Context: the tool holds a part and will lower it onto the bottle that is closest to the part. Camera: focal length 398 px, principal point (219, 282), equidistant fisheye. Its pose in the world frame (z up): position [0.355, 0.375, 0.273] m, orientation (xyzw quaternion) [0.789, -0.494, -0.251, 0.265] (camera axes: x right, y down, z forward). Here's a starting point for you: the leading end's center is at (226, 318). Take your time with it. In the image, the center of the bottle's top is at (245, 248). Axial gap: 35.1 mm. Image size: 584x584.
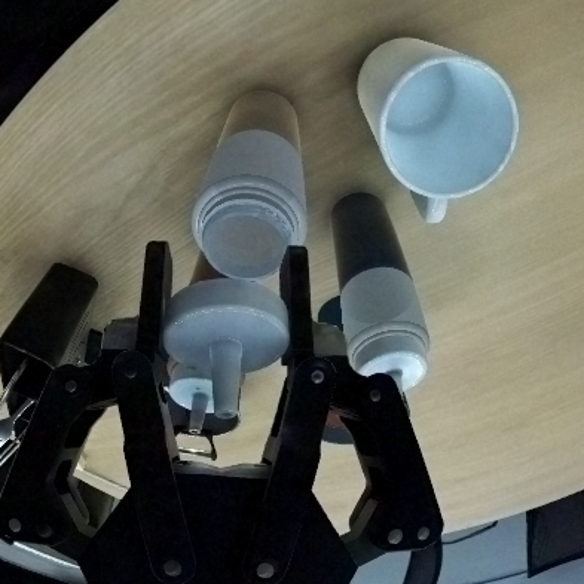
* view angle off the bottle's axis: 37°
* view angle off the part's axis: 54°
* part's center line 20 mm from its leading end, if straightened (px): (217, 368)
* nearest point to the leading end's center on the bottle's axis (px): (236, 314)
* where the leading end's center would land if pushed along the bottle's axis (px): (237, 252)

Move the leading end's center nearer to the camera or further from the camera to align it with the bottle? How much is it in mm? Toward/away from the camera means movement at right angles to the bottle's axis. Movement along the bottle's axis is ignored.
2.5 mm nearer

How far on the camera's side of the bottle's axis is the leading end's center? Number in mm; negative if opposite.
-2.5

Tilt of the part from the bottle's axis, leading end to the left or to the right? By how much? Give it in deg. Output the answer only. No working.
7° left

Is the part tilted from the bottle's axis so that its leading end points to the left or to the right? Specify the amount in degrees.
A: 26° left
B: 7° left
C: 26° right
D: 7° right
B

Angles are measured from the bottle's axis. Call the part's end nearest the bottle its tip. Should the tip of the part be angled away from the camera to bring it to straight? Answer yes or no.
yes

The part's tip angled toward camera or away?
toward

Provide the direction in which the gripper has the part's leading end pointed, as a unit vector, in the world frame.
[0.06, 0.16, -0.99]

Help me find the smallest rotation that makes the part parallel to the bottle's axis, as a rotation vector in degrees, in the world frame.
[-9, 3, 0]
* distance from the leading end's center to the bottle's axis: 3.9 mm
